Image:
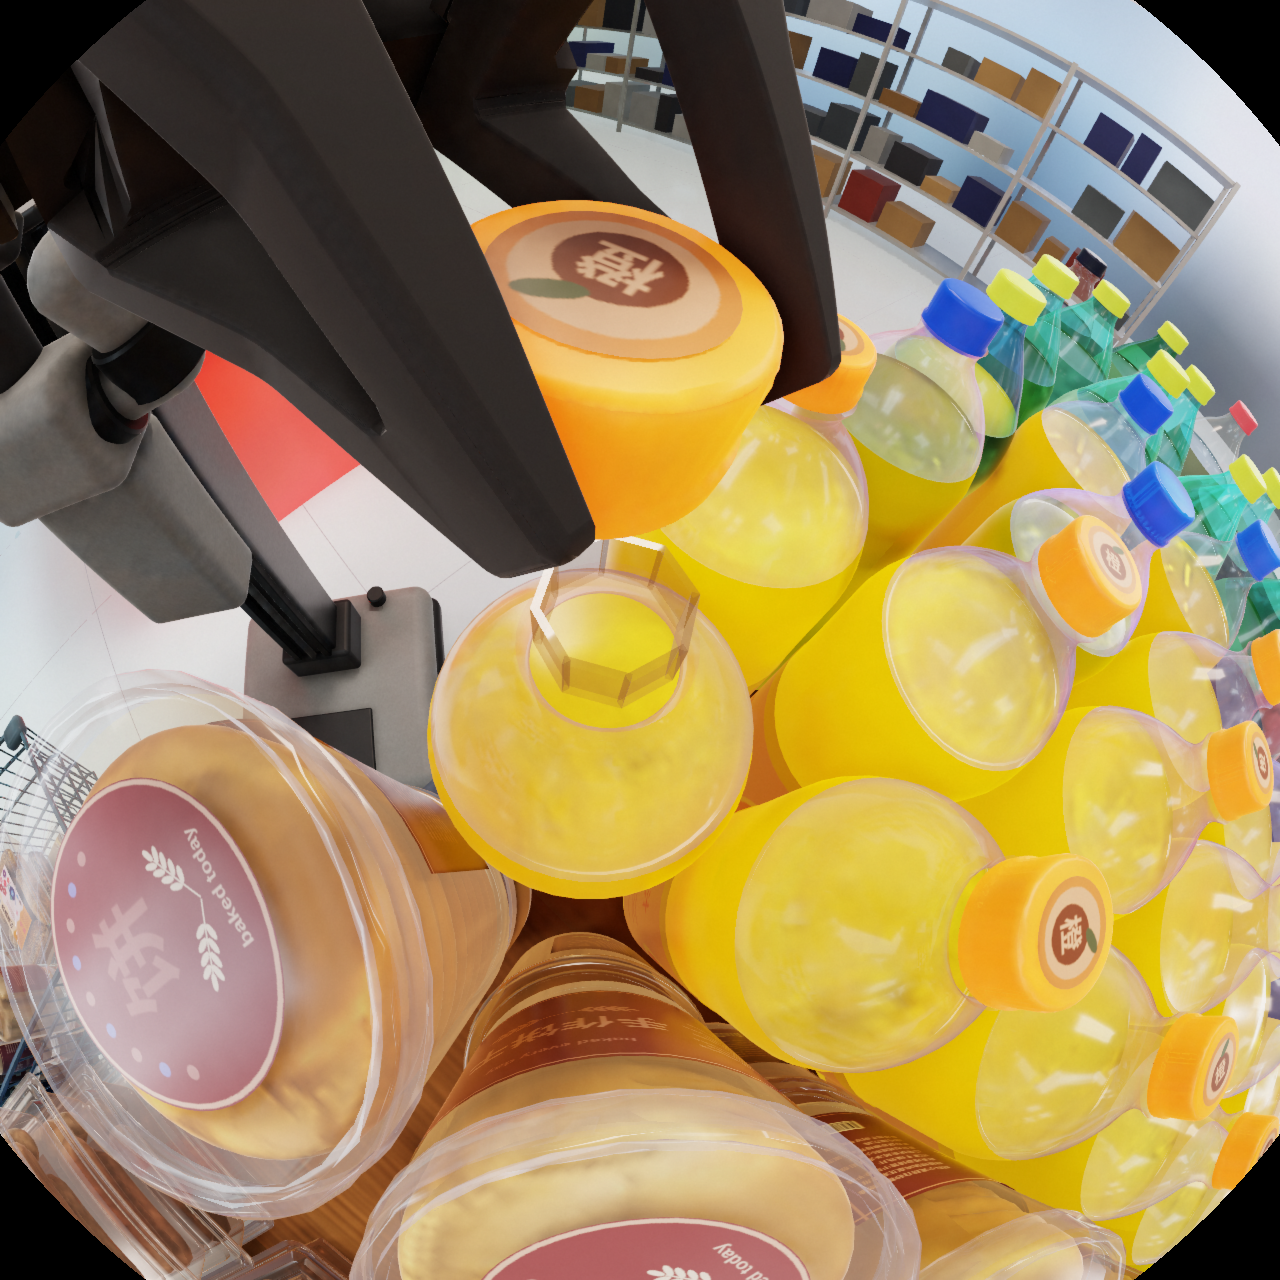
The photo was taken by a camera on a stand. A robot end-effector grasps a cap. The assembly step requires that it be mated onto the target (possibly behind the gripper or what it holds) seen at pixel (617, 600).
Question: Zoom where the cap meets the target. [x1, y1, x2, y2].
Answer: [300, 80, 1000, 780]
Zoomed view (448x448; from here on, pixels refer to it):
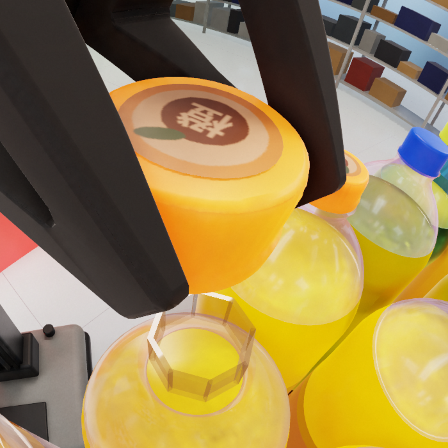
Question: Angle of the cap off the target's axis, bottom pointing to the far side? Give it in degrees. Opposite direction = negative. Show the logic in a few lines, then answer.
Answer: If it were straight, the cap would be seen about 48° from end-on
It's seen about 43° from end-on
Its top leans 48 - 43 = 5° to the near side, so its bottom points to the far side
Answer: 5
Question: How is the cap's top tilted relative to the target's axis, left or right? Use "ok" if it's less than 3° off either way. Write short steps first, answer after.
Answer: Bottom at [180, 207]
10 mm back along its center line: [192, 159]
If it were straight, that would be at [185, 155]
The difference has a component of 8.4 px right
At about 7.35 px/mm, that's 8.4 / 7.35 = 1.1 mm
Its top leans asin(1.1 / 10) = 6° that way, so its bottom points left
Answer: Right
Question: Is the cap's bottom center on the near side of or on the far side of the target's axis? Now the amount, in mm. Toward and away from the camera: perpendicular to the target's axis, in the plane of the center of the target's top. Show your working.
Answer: Bottom at [180, 207], target at [202, 333]
Gap along the axis ≈ 35.8 mm
Pushed straight on, it lands at [173, 320]
Its miss has a component of 9.5 px to the far side
Scale that way ≈ 3.68 px/mm
Offset = 9.5 / 3.68 = 2.6 mm
Answer: 2.6 mm to the far side
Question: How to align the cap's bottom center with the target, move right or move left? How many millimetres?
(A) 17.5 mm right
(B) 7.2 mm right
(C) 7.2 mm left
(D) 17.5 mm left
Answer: B
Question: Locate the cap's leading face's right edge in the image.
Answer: [276, 228]
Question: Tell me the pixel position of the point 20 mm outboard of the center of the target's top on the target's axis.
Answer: [213, 283]
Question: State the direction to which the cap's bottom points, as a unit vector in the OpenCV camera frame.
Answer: [-0.24, 0.31, 0.92]
